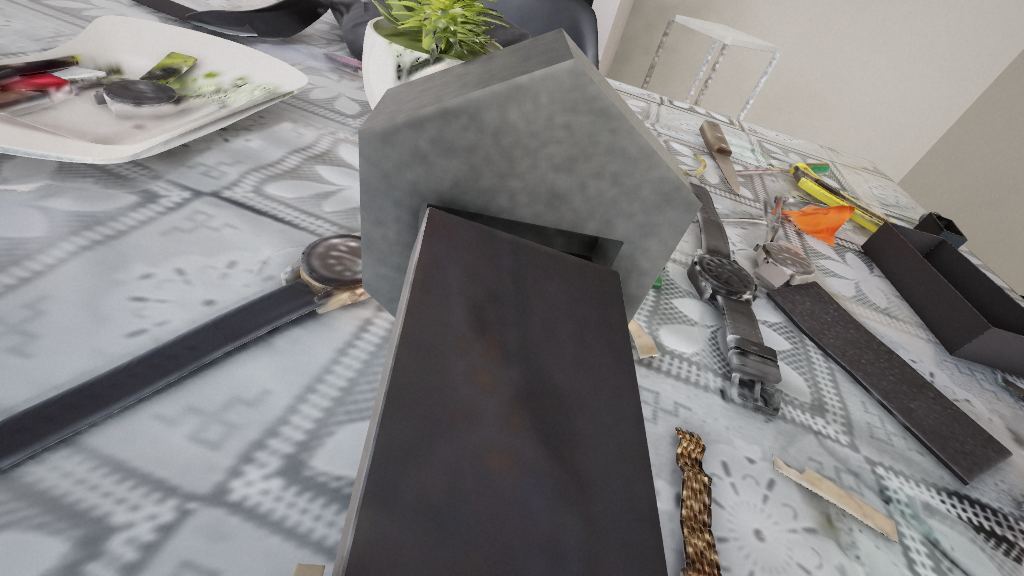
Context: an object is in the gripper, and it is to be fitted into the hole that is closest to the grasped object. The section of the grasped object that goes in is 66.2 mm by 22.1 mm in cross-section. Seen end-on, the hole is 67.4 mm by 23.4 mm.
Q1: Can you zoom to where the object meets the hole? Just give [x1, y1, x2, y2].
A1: [300, 26, 850, 576]
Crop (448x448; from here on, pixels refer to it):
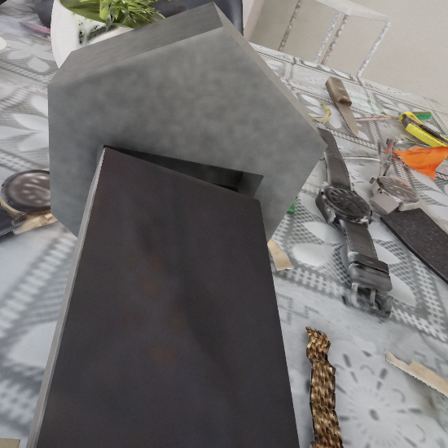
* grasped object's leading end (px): [176, 191]
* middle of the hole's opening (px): [177, 183]
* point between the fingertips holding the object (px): [164, 442]
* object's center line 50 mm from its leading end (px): [170, 311]
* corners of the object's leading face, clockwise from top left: [104, 145], [260, 199], [232, 226], [91, 183]
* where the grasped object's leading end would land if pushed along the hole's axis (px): [176, 183]
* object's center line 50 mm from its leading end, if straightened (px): [177, 297]
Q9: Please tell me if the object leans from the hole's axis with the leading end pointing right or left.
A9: right
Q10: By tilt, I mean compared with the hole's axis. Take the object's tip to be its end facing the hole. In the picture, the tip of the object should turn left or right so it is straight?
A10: left
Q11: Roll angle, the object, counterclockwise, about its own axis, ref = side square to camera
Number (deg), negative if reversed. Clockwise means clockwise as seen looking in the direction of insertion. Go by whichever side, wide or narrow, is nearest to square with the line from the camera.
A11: -22
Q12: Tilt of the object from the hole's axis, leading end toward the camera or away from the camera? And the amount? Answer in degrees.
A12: toward, 10°
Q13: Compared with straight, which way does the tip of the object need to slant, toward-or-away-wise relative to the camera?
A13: Away from the camera
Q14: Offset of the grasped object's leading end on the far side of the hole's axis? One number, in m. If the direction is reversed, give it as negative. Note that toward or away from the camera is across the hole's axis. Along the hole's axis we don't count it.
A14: 0.0002
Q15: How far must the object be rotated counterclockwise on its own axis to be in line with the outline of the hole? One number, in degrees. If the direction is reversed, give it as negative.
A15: 11
